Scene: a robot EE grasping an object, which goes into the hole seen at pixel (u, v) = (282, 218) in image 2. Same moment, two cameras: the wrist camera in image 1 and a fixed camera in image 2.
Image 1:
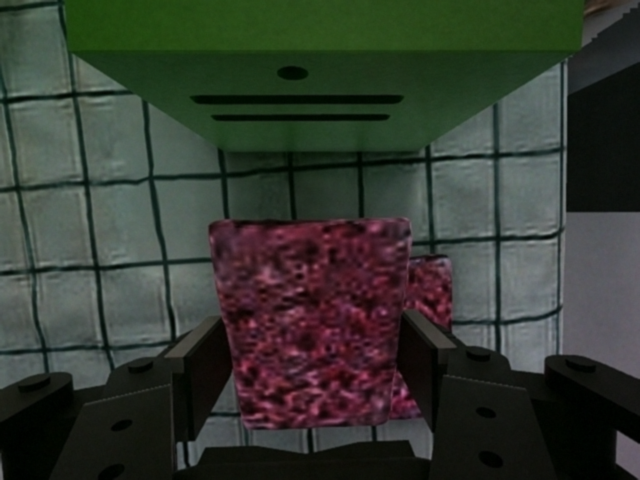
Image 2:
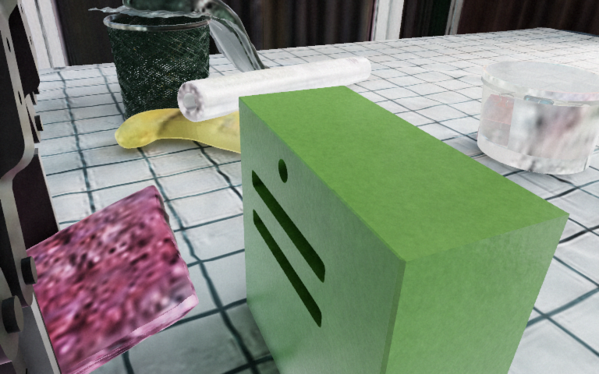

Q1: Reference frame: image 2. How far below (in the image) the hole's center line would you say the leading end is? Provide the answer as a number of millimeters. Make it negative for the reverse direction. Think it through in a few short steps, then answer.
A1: Leading end at (175,232), hole at (282,218)
Gap along the axis ≈ 35.7 mm
Pushed straight in, it lands at (286,208)
Its miss has a component of 8.4 px up in the image
Scale that way ≈ 3.0 px/mm
Offset = 8.4 / 3.0 = 2.8 mm
Final answer: -2.8
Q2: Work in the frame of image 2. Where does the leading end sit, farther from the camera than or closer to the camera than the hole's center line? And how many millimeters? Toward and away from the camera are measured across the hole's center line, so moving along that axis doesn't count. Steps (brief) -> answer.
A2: Image 2: leading end at (175,232), hole at (282,218)
Image 1: leading end at (309,218), hole at (297,99)
Let g be the gap along the axis, d the offset away from image 2's camera, and s the offset downward in image 2
s ≈ -2.8 mm
In image 2 it looks 31.9 mm out along the axis: 0.95 g + 0.32 d = 31.9
In image 1 it looks 3.0 mm across the axis (right is positive): -0.78 d + 0.63 s = 3.0
Solving: g = 35.6 mm, d = -6.1 mm
Final answer: closer, 6.1 mm
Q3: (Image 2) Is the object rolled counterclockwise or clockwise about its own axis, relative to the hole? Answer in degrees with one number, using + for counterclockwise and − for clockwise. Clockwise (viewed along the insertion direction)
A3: -1
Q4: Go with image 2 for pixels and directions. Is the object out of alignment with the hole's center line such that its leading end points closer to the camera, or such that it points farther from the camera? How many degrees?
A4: closer, 12°
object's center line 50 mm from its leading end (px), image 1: (313,346)
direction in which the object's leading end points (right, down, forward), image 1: [-0.01, -0.90, -0.44]
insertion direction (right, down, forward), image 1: [0.00, -1.00, -0.09]
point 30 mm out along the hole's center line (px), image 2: (194,237)
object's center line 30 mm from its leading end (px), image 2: (80,284)
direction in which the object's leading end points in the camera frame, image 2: [0.86, -0.48, 0.18]
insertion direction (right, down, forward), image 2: [0.91, -0.18, 0.37]
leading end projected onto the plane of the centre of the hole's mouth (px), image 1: (308,92)
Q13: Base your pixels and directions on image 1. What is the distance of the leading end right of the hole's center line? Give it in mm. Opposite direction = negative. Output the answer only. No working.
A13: 3.1
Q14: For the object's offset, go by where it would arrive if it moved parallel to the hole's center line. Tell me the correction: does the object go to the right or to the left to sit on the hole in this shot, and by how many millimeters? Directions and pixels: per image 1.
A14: To the left, 3.1 millimeters
